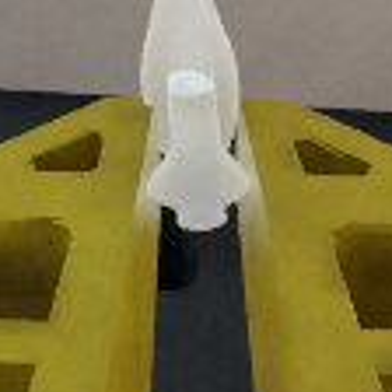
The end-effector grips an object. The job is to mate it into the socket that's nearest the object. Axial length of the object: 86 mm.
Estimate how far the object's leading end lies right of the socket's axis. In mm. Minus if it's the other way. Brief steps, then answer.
Leading end at (201, 220), socket at (156, 246)
Gap along the axis ≈ 2.5 mm
Pushed straight in, it lands at (200, 227)
Its miss has a component of 42.4 px right
Scale that way ≈ 7.66 px/mm
Offset = 42.4 / 7.66 = 5.5 mm
Answer: +5.5

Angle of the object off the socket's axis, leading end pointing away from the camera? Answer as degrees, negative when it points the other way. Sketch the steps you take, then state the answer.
If it were straight, the object would be seen about 20° from end-on
It's seen about 7° from end-on
Its back end leans 20 - 7 = 13° toward the camera, so its leading end points away from the camera
Answer: +13

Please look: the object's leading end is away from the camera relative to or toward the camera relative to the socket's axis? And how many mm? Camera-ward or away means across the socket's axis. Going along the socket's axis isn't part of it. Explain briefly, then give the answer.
Leading end at (201, 220), socket at (156, 246)
Gap along the axis ≈ 2.5 mm
Pushed straight in, it lands at (200, 227)
Its miss has a component of 26.5 px away from the camera
Scale that way ≈ 8.56 px/mm
Offset = 26.5 / 8.56 = 3.1 mm
Answer: away, 3.1 mm

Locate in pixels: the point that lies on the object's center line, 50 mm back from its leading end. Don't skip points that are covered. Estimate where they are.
(194, 137)

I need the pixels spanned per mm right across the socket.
7.7

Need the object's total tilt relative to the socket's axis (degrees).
13°
